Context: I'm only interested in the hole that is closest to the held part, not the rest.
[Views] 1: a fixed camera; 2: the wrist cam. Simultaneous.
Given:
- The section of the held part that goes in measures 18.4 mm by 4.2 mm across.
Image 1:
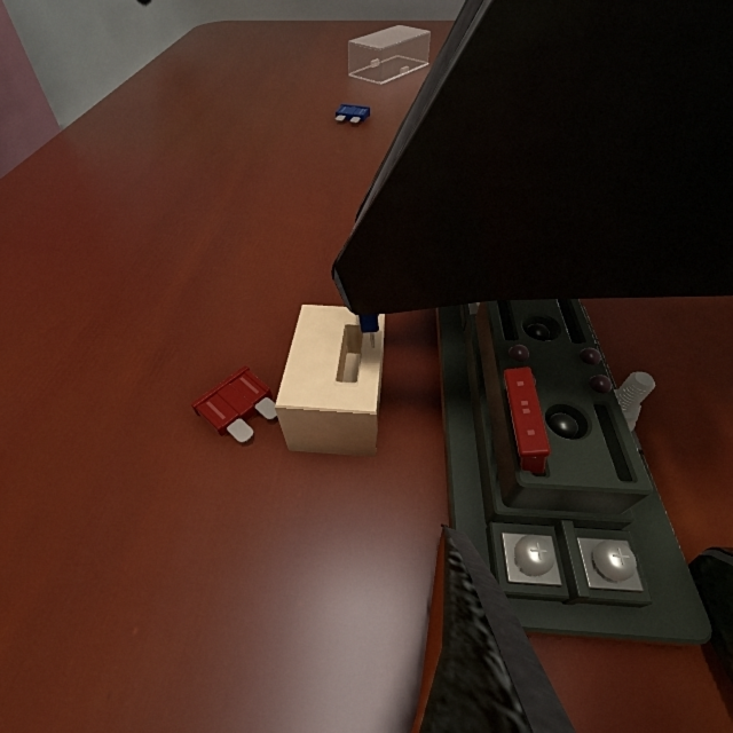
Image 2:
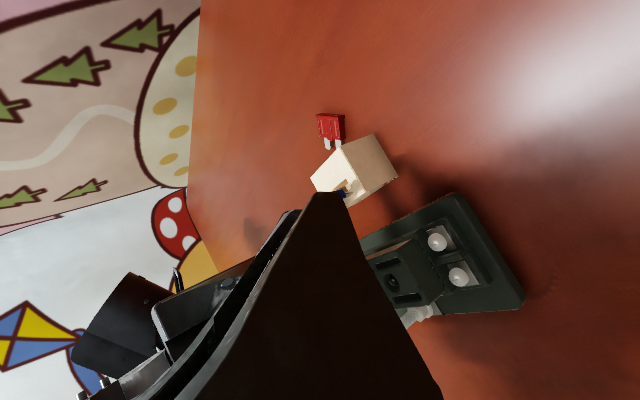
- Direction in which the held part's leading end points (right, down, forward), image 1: [0.12, 0.71, 0.69]
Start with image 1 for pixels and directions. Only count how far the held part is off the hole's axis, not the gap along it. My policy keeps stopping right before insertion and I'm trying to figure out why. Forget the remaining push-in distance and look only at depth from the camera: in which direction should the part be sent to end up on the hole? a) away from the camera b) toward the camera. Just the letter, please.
b
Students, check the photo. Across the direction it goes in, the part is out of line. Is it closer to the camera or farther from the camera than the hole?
Farther
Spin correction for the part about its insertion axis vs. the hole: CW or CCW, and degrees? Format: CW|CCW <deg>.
CW 5
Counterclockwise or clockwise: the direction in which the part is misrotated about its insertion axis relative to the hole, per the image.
counterclockwise
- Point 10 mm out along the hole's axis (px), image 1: (349, 324)
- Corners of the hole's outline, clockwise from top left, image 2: (327, 193), (345, 178), (351, 188), (332, 202)
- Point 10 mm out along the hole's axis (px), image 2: (322, 198)
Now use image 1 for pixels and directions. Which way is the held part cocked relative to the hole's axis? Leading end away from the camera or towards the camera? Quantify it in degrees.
7° towards
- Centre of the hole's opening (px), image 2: (339, 191)
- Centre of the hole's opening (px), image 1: (350, 351)
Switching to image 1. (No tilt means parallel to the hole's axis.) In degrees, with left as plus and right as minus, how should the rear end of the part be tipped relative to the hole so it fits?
-6°
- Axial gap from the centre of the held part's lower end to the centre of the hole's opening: 2 mm
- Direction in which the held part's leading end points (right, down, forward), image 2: [0.78, -0.21, 0.59]
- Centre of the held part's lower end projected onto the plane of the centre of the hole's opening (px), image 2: (349, 196)
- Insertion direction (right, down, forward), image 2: [0.78, -0.36, 0.51]
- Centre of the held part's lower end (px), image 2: (346, 198)
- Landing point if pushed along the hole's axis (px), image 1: (373, 338)
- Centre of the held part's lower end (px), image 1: (373, 332)
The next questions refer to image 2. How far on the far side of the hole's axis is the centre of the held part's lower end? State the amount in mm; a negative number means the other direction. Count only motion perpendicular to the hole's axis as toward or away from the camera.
-6
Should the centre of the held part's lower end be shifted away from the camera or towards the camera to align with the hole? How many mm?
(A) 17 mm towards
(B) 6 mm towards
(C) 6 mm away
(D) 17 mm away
C
